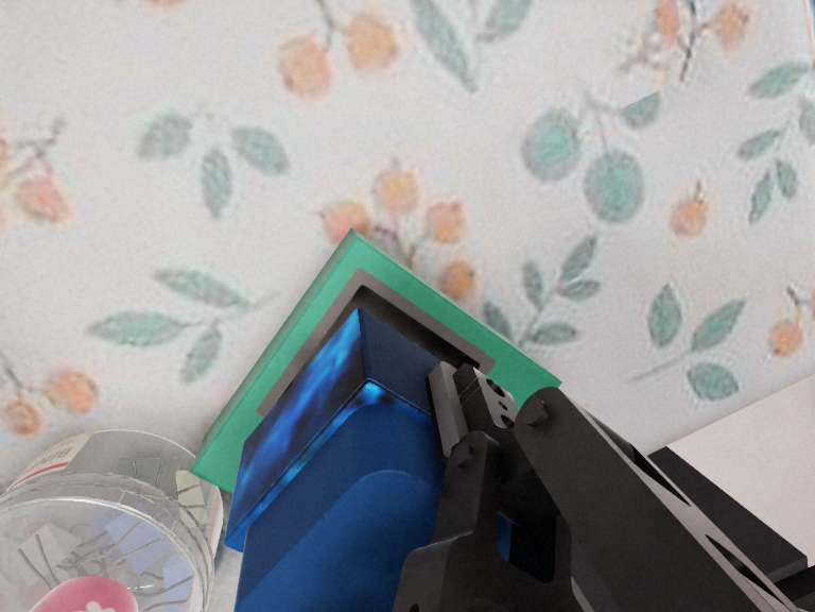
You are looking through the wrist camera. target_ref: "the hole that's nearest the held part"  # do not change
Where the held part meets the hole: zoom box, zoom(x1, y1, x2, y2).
zoom(150, 112, 650, 612)
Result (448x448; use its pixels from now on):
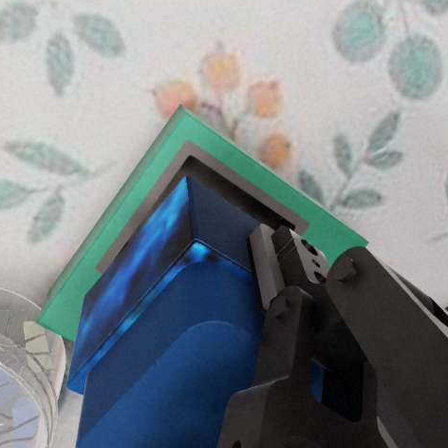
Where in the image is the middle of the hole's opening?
[205, 245]
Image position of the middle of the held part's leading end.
[202, 278]
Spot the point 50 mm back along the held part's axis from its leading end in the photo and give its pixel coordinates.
[218, 394]
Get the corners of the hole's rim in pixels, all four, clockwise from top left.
[189, 153], [296, 226], [219, 327], [109, 265]
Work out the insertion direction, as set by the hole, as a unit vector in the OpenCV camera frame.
[-0.18, -0.25, 0.95]
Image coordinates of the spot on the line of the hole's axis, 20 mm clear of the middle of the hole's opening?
[211, 264]
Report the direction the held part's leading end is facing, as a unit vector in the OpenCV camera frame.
[-0.14, -0.45, 0.88]
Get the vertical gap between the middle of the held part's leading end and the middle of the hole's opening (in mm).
44.8 mm
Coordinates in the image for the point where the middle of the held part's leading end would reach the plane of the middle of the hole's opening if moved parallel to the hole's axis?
[190, 233]
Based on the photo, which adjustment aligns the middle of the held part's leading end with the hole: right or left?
right
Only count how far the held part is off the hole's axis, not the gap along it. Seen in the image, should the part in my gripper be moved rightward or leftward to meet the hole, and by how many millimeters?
Rightward, 5.2 mm
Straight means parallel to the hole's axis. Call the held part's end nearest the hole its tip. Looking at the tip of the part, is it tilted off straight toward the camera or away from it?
Toward
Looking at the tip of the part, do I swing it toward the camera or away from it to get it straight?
Away
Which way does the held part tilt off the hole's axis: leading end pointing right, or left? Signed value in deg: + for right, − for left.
4
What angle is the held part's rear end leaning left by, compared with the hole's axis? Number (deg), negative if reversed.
4
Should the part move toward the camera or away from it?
away
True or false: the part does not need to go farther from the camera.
False
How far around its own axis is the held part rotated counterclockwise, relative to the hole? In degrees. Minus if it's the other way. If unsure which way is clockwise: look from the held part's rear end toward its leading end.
-1
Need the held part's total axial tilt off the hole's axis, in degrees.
12°
